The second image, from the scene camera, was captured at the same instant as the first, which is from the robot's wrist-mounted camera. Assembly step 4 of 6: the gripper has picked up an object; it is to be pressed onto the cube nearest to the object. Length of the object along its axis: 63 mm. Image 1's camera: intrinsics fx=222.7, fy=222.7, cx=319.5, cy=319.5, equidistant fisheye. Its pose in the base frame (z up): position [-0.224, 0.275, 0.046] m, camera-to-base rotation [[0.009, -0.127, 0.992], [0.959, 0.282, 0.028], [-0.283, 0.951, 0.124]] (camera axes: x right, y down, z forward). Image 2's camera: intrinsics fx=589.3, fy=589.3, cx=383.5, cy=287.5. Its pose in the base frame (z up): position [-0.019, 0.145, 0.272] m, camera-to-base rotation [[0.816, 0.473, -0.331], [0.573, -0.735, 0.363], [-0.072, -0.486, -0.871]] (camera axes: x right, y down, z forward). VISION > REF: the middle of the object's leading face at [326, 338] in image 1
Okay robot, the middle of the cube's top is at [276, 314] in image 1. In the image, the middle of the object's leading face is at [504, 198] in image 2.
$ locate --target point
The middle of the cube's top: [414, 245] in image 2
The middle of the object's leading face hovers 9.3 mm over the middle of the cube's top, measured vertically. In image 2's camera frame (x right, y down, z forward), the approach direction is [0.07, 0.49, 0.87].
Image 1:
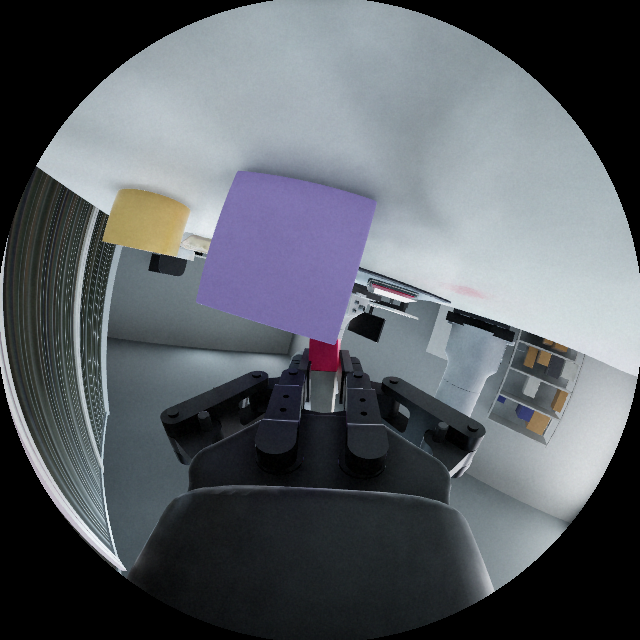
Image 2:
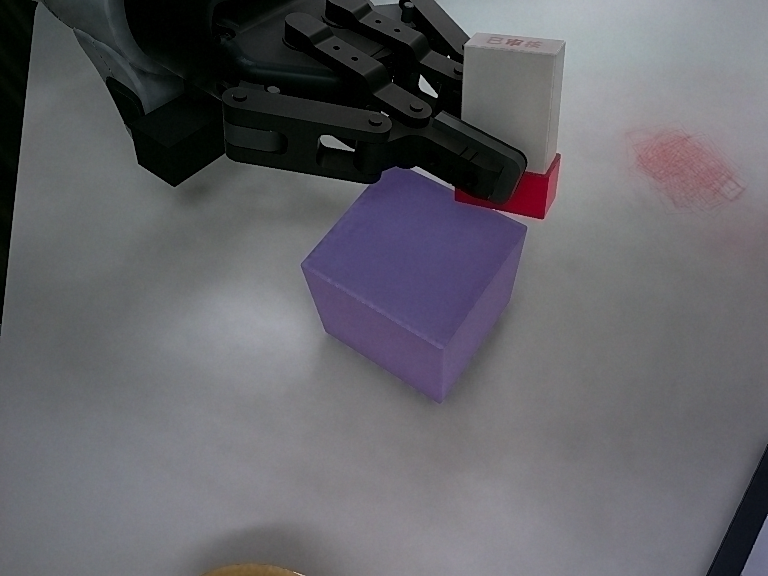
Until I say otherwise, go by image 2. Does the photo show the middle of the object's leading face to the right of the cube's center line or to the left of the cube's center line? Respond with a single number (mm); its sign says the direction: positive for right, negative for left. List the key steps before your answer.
Leading end at [504, 198], cube at [414, 245]
Gap along the axis ≈ 9.3 mm
Pushed straight on, it lands at [502, 212]
Its miss has a component of 85.6 px right
Scale that way ≈ 2.41 px/mm
Offset = 85.6 / 2.41 = 35.5 mm
Final answer: +35.5
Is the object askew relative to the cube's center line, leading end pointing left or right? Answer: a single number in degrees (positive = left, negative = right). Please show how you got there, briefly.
Leading end at [504, 198]
50 mm back along its center line: [511, 80]
If it were straight, that would be at [520, 106]
The difference has a component of 8.0 px left
At about 2.96 px/mm, that's 8.0 / 2.96 = 2.7 mm
Its tail end leans asin(2.7 / 50) = 3° that way, so its leading end points right
Final answer: -3
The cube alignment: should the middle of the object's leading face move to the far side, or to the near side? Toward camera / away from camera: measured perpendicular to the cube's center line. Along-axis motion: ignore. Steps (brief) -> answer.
Image 2: leading end at [504, 198], cube at [414, 245]
Image 1: leading end at [326, 338], cube at [276, 314]
Let g be the gap along the axis, d the offset away from image 2's camera, and s the offset to the right in image 2
s ≈ 35.6 mm
In image 2 it looks 17.0 mm out along the axis: 0.55 g + 0.83 d - 0.11 s = 17.0
In image 1 it looks 6.7 mm out along the axis: 0.99 g + 0.1 d - 0.12 s = 6.7
Solving: g = 9.1 mm, d = 19.1 mm
Final answer: Near side
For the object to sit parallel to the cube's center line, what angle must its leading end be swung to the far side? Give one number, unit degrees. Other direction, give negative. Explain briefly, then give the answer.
If it were straight, the object would be seen about 38° from end-on
It's seen about 56° from end-on
Its tail end leans 56 - 38 = 18° to the far side, so its leading end points to the near side
Final answer: +18
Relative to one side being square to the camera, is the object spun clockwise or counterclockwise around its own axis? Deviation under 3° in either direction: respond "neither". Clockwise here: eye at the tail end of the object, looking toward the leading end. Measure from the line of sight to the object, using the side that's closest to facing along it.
Clockwise
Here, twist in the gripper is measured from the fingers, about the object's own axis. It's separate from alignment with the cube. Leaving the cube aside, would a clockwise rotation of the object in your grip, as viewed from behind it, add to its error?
No
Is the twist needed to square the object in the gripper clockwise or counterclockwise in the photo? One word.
clockwise
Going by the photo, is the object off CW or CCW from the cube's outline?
It's off 9° CCW.
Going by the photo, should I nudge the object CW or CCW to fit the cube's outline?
Nudge it 9° CW.
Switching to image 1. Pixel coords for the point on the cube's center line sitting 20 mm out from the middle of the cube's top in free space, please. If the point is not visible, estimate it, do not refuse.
[267, 347]
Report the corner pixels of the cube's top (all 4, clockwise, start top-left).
[194, 302], [244, 297], [329, 322], [335, 346]
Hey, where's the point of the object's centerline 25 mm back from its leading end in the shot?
[325, 374]
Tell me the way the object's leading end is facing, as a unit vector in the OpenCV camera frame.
[0.04, -1.00, 0.07]
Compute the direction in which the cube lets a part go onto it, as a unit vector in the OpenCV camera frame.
[0.28, -0.95, -0.12]
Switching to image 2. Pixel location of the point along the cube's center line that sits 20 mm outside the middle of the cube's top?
[412, 216]
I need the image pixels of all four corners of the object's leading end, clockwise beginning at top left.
[469, 179], [556, 196], [543, 220], [453, 201]
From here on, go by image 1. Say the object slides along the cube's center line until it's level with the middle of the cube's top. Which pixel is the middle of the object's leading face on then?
[330, 325]
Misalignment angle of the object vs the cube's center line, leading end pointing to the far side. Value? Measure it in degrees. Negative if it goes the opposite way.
+12
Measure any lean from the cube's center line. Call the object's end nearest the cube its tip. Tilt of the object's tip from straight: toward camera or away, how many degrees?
Away, 12°
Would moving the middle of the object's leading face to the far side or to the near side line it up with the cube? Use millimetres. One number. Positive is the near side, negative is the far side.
+21.1
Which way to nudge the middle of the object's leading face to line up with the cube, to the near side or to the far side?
Near side
